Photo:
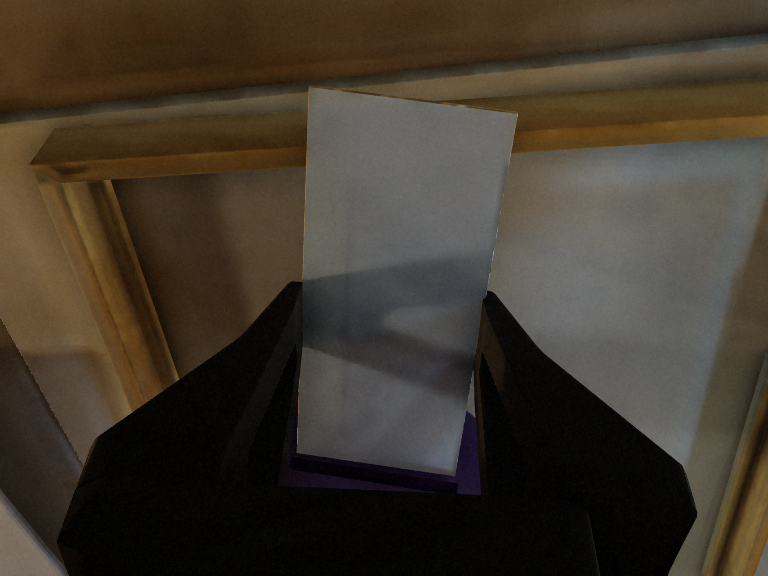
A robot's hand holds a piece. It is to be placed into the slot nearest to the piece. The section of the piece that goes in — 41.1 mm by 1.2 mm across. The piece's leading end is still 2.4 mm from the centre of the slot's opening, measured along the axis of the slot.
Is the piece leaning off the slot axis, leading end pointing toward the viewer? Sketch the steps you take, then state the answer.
If it were straight, the piece would be seen about 39° from end-on
It's seen about 47° from end-on
Its tail end leans 47 - 39 = 8° away from the viewer, so its leading end points toward the viewer
Answer: Yes
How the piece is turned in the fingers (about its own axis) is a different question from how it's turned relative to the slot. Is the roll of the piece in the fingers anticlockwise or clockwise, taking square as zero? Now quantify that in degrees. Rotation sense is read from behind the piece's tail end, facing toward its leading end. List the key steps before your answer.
Across its leading end, its midline runs from (297, 451) to (454, 476)
Square in the fingers, that would run from (295, 458) to (454, 470)
So it's rolled about 7° clockwise
Answer: 7 deg clockwise
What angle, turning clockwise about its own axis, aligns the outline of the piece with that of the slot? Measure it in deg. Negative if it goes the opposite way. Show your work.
Across its leading end, its midline runs from (297, 451) to (454, 476)
Matched to the slot, that would run from (297, 451) to (454, 476)
So it's rolled about 0°
Answer: 0
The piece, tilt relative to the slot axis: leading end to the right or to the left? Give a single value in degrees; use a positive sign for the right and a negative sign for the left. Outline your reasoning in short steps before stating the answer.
Leading end at (375, 464)
50 mm back along its center line: (392, 298)
If it were straight, that would be at (388, 317)
The difference has a component of 2.4 px to the right
At about 4.53 px/mm, that's 2.4 / 4.53 = 0.5 mm
Its tail end leans asin(0.5 / 50) = 1° that way, so its leading end points to the left
Answer: -1
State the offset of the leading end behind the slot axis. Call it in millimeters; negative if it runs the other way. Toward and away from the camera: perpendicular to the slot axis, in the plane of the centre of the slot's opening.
1.9
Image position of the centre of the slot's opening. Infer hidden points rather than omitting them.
(372, 476)
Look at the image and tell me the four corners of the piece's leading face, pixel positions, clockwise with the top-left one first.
(297, 450), (454, 475), (454, 478), (296, 453)
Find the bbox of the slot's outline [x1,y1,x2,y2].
[287, 456, 458, 496]
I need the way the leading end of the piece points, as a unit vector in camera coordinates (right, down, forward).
[-0.08, 0.85, 0.51]
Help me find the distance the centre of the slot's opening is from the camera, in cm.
21.2 cm
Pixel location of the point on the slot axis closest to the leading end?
(373, 470)
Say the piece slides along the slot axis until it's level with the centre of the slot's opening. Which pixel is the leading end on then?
(374, 470)
